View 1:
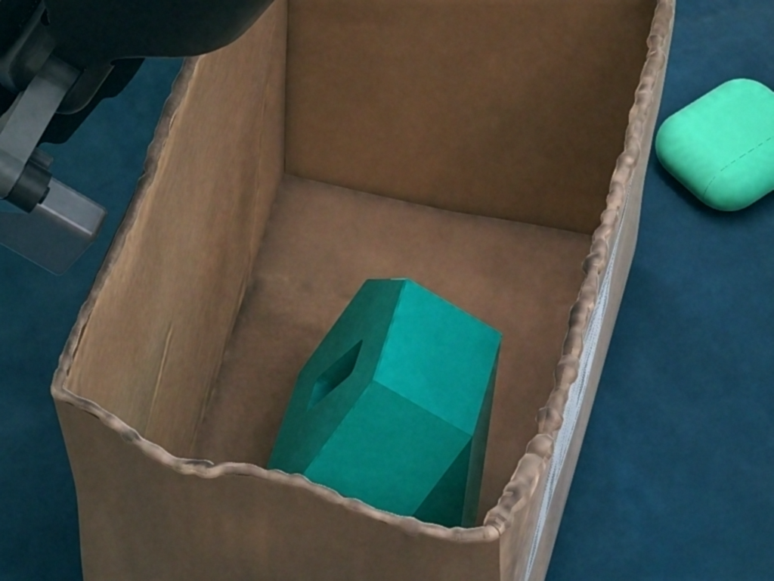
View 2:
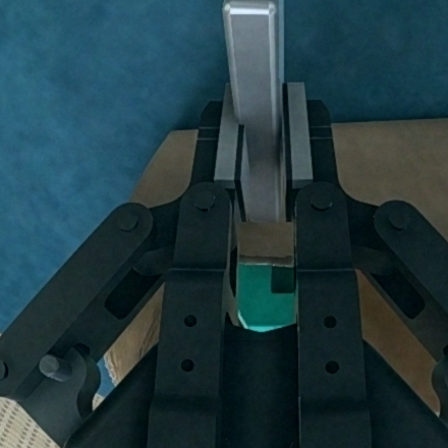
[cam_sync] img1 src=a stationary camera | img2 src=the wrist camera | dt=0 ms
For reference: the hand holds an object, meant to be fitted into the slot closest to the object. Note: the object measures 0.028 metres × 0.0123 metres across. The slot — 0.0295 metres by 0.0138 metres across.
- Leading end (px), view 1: (85, 244)
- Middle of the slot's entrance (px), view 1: (334, 375)
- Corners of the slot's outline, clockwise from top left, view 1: (316, 378), (364, 337), (352, 373), (305, 413)
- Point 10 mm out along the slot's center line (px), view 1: (306, 359)
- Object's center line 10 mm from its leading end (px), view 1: (55, 227)
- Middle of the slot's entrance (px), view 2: (282, 269)
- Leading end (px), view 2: (267, 192)
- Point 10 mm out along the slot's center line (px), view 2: (282, 262)
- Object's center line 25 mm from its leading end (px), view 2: (264, 154)
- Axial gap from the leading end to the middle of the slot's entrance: 86.4 mm
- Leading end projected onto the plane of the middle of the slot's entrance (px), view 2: (273, 273)
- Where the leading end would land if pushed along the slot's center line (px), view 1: (333, 385)
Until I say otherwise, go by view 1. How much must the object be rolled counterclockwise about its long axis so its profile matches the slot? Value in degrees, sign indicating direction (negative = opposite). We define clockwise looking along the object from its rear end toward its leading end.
3
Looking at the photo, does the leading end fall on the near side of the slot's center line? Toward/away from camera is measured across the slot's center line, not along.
Yes
